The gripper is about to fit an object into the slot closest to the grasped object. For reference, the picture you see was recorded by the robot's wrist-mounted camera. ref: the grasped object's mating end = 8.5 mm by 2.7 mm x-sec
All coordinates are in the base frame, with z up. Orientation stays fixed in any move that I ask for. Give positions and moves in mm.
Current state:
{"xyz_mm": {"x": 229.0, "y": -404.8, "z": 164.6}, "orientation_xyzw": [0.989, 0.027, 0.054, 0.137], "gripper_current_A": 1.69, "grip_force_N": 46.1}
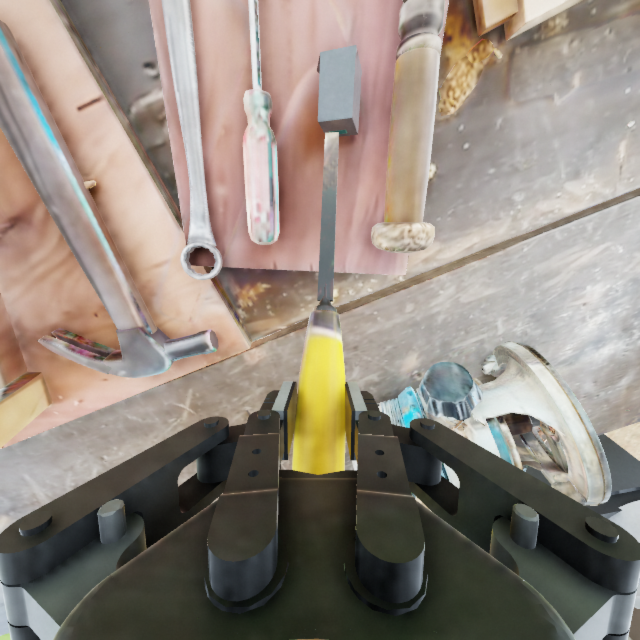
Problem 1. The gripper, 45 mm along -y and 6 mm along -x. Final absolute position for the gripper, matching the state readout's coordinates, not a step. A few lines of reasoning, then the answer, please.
Now at {"x": 229.0, "y": -404.8, "z": 164.6}
Move by {"x": -6.0, "y": -45.0, "z": 0.0}
x: 229.0 - 6.0 = 223.0
y: -404.8 - 45.0 = -449.8
z: 164.6 + 0.0 = 164.6
Answer: {"x": 223.0, "y": -449.8, "z": 164.6}
